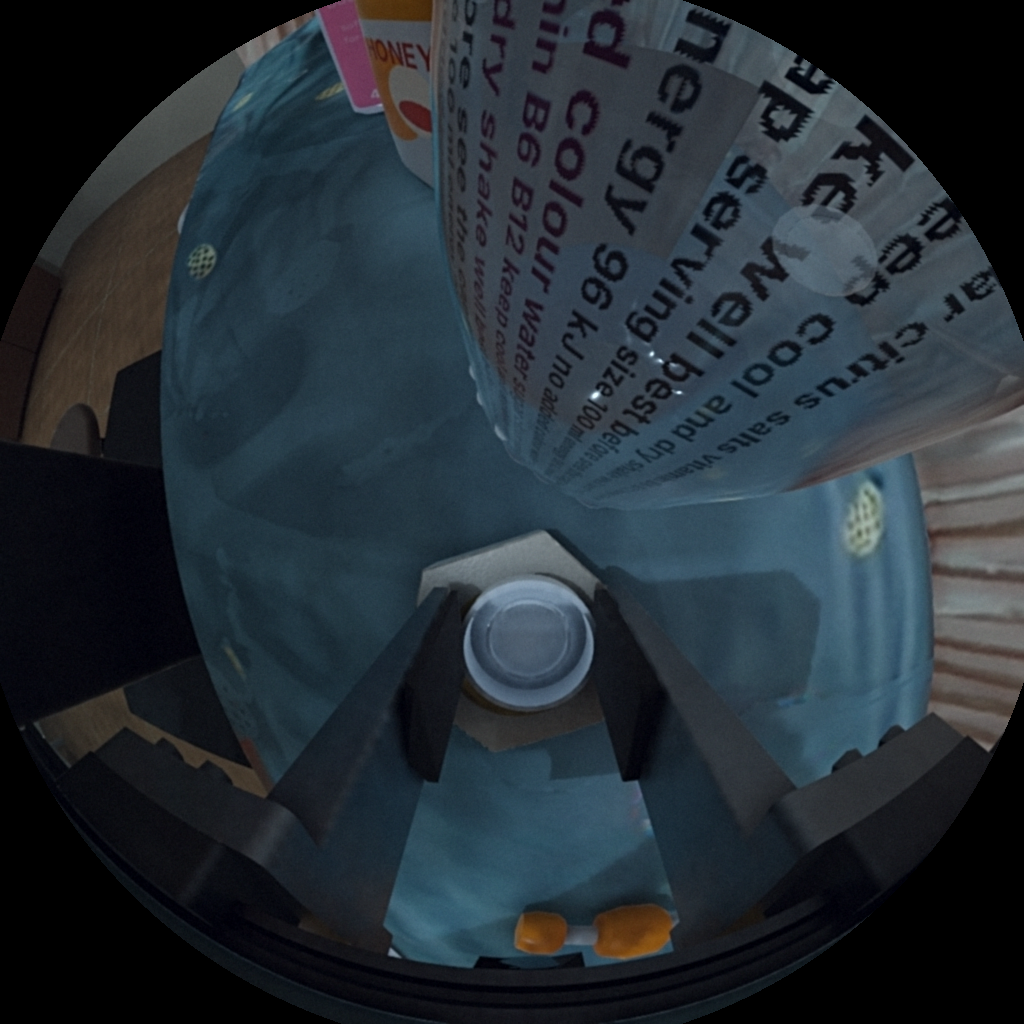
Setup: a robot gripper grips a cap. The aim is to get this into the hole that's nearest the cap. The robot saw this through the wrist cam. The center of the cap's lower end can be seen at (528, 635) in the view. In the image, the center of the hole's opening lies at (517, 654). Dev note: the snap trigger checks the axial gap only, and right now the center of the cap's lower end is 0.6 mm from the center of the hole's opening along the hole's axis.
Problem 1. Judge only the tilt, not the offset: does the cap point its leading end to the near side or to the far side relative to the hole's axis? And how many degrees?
far side, 1 degree
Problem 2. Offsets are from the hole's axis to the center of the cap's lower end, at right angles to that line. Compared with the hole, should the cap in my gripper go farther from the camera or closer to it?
It should go farther from the camera.
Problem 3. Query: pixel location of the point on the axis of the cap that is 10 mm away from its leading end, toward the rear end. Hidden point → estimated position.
(528, 647)
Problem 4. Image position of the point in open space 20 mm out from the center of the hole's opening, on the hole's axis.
(517, 684)
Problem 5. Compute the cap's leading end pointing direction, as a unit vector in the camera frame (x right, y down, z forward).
[0.03, 0.04, 1.00]
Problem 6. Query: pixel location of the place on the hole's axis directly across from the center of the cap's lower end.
(517, 655)
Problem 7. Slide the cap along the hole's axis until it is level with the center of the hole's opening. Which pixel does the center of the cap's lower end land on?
(528, 634)
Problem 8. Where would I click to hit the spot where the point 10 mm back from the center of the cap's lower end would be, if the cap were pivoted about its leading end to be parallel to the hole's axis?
(529, 647)
